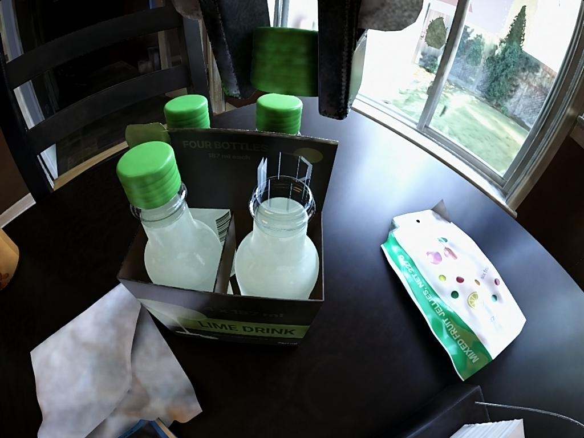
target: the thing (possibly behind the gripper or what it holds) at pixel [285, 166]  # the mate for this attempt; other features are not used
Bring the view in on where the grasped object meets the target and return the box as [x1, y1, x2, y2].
[160, 0, 430, 270]
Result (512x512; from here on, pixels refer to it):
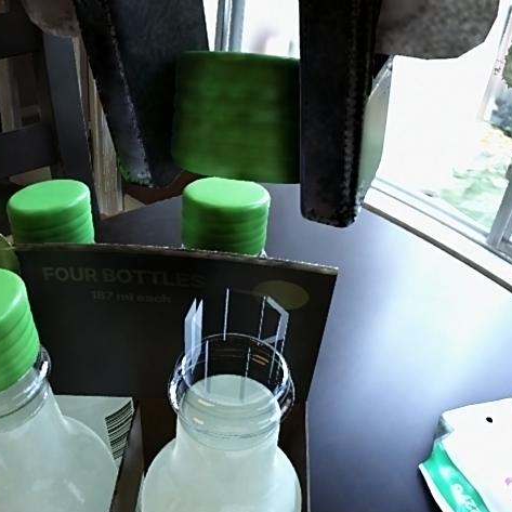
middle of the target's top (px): (237, 316)
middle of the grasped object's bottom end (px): (251, 164)
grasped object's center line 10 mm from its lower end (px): (258, 103)
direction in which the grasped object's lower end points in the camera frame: [-0.10, 0.74, 0.67]
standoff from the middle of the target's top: 30.7 mm
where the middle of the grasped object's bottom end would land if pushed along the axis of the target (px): (237, 315)
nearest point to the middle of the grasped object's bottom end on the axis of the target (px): (251, 165)
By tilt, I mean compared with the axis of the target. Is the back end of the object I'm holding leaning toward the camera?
No.
